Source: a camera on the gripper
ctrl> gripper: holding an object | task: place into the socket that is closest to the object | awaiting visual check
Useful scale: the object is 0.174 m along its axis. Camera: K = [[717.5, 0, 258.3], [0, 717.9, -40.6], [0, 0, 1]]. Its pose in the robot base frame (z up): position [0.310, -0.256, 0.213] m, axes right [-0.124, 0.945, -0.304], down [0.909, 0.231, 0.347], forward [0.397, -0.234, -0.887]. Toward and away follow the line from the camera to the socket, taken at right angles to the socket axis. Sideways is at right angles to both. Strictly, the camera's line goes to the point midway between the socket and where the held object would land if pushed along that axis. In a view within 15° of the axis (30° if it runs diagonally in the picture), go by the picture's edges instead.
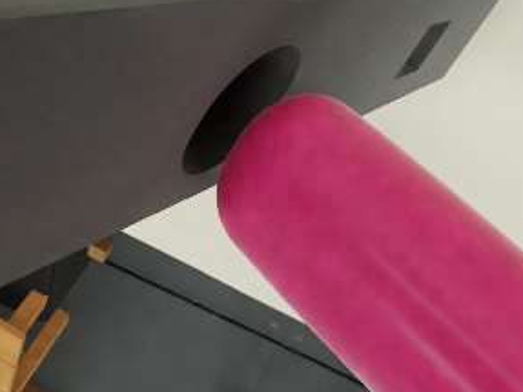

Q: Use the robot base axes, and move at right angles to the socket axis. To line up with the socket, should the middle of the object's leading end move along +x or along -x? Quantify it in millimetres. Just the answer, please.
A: 3 mm +x
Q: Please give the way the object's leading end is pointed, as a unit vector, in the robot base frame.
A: [-0.26, -0.90, -0.35]
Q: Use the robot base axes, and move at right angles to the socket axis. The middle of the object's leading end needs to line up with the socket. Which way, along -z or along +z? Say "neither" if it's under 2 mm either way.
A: -z
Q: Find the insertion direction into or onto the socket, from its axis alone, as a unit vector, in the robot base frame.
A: [-0.26, -0.89, -0.37]
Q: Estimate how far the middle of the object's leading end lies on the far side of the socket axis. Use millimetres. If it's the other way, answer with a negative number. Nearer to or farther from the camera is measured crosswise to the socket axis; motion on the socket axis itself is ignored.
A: -5
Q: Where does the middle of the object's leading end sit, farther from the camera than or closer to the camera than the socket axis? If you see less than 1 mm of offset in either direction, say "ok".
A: closer
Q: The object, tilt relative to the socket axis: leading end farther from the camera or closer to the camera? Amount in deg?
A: 1° closer
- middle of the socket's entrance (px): (243, 110)
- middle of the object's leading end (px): (248, 132)
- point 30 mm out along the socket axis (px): (419, 278)
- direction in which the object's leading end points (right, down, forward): [-0.71, -0.56, 0.42]
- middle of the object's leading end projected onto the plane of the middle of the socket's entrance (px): (225, 110)
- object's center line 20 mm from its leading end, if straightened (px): (368, 249)
